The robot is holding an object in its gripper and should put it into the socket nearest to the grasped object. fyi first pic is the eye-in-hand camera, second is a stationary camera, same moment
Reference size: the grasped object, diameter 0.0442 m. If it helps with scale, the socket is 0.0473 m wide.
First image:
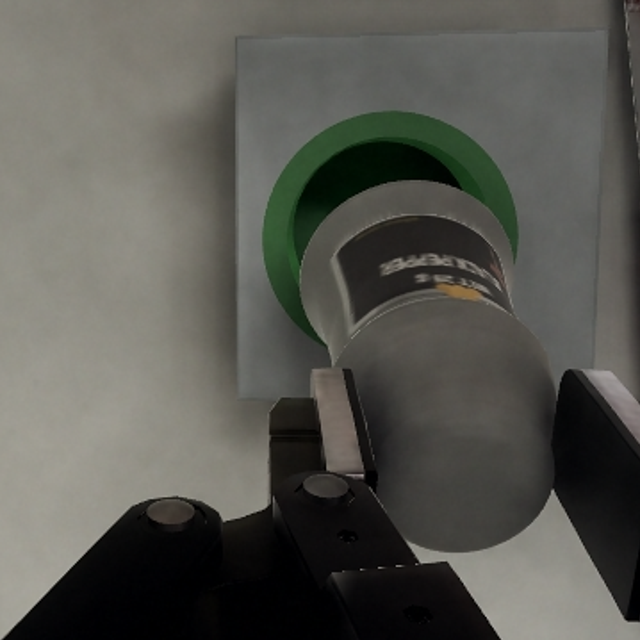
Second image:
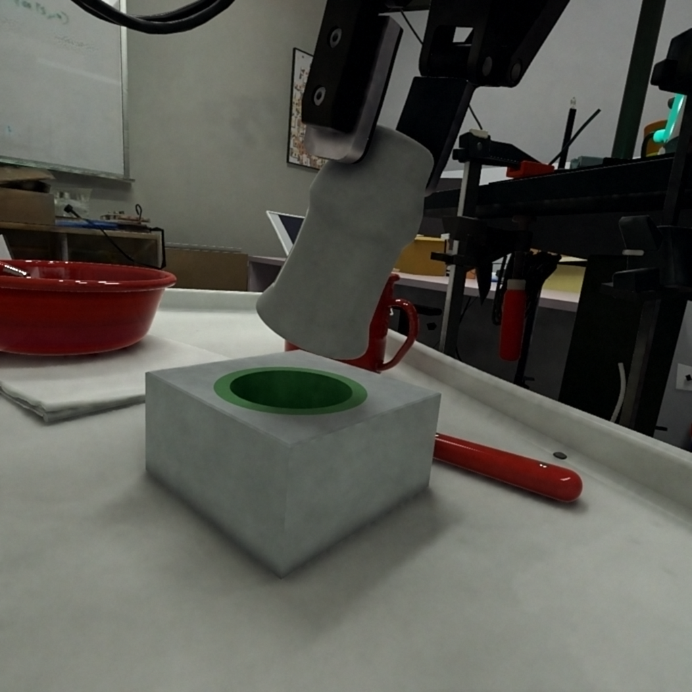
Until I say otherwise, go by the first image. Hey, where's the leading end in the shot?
(404, 276)
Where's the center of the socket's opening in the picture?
(388, 239)
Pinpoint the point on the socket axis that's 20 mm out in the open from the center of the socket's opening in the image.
(393, 245)
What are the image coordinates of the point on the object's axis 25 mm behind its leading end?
(421, 337)
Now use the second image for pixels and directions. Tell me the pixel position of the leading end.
(311, 326)
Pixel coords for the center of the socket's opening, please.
(292, 387)
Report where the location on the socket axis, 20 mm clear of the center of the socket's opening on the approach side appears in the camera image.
(295, 337)
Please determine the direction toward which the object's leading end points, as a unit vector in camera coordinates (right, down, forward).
[-0.41, 0.83, 0.38]
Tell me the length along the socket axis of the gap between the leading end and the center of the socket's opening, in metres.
0.0249
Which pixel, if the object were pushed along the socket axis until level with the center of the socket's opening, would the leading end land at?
(307, 390)
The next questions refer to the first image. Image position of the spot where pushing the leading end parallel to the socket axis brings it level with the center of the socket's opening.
(397, 265)
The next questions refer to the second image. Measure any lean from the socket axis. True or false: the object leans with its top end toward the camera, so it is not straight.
True
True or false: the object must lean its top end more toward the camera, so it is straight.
False
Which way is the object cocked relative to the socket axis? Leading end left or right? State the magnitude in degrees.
18° left
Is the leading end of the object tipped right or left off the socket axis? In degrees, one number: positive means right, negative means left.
-18
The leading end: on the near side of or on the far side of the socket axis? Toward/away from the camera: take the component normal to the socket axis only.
Near side
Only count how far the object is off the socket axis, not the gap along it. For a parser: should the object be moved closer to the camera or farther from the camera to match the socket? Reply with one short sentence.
It should be moved farther from the camera.
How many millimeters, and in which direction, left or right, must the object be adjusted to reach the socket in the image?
5.8 mm, left
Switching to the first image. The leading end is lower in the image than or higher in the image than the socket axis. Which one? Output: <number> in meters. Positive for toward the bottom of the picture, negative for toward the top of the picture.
0.0061
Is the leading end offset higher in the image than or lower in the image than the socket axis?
Lower
